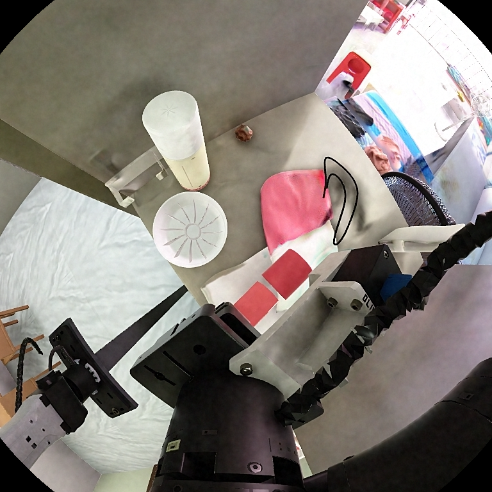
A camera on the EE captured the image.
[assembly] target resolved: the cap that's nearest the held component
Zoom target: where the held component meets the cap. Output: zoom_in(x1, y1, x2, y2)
zoom_in(220, 250, 320, 350)
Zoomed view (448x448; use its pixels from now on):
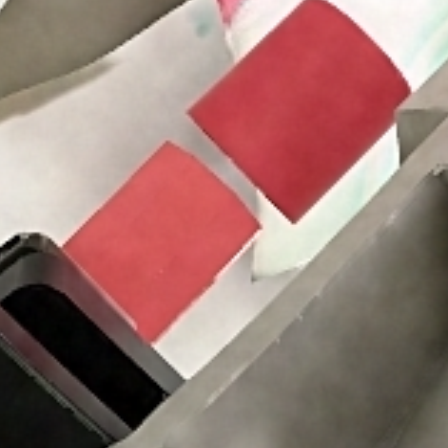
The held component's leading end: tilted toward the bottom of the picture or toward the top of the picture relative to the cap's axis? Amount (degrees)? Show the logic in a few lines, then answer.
Leading end at (213, 188)
20 mm back along its center line: (146, 258)
If it were straight, that would be at (143, 254)
The difference has a component of 4.6 px toward the bottom of the picture
At about 4.83 px/mm, that's 4.6 / 4.83 = 1.0 mm
Its tail end leans asin(1.0 / 20) = 3° that way, so its leading end points toward the top of the picture
Answer: Up, 3 deg
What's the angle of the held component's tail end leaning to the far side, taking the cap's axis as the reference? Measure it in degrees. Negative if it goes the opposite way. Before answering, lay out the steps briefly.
If it were straight, the held component would be seen about 92° from end-on
It's seen about 80° from end-on
Its tail end leans 92 - 80 = 12° to the near side, so its leading end points to the far side
Answer: -12
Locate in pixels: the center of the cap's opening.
(239, 168)
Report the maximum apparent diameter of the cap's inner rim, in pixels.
148 px
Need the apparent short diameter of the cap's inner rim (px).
2 px
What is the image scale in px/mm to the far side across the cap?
0.0
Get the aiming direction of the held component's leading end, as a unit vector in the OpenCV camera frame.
[0.70, -0.67, 0.24]
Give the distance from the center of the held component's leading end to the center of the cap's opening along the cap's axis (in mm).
6.7 mm
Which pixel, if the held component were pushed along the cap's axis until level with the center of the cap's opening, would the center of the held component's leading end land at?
(237, 166)
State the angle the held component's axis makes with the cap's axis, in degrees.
11 deg
